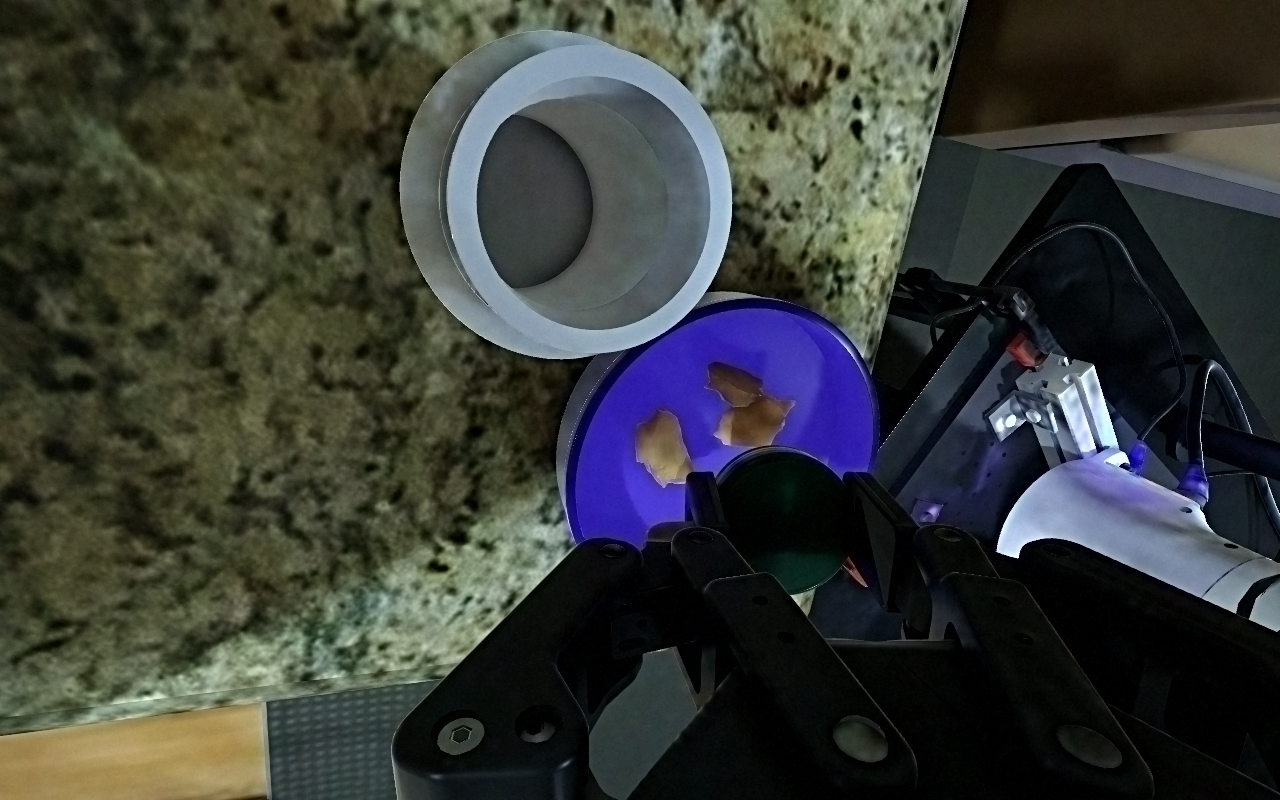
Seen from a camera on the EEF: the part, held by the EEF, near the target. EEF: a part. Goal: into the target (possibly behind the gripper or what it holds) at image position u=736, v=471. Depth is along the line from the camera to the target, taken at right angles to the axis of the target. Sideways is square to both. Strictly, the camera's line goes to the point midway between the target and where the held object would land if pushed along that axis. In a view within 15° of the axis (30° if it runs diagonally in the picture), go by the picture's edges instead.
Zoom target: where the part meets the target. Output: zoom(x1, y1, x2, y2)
zoom(280, 180, 900, 800)
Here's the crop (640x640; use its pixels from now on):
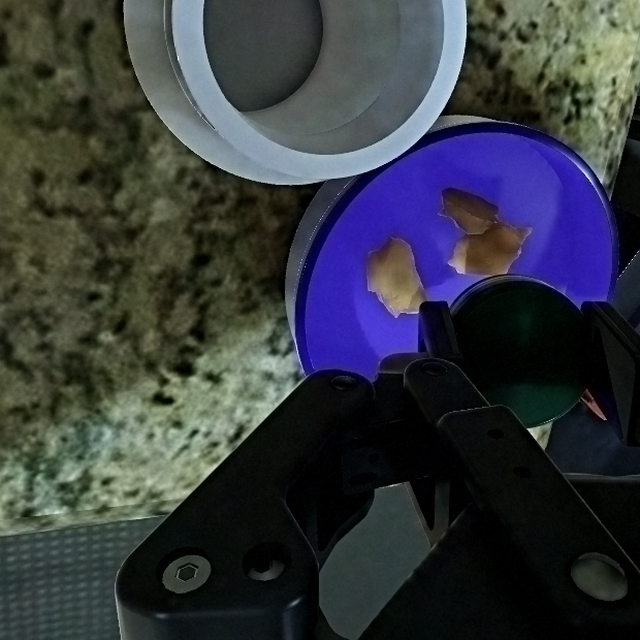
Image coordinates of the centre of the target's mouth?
[471, 301]
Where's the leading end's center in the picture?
[509, 343]
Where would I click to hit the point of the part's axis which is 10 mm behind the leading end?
[516, 352]
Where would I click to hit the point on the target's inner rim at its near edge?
[356, 194]
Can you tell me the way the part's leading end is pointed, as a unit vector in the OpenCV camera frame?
[0.02, -0.07, 1.00]
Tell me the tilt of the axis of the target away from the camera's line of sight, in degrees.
38
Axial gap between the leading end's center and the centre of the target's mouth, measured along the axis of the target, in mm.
26.6 mm
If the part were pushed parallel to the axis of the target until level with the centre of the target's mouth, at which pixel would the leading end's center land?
[465, 302]
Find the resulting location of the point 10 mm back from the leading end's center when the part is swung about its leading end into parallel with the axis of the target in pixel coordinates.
[528, 361]
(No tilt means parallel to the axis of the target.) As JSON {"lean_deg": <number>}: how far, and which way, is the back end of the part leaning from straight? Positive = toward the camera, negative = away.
{"lean_deg": 24}
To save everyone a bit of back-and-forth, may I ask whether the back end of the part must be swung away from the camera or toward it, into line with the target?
Away
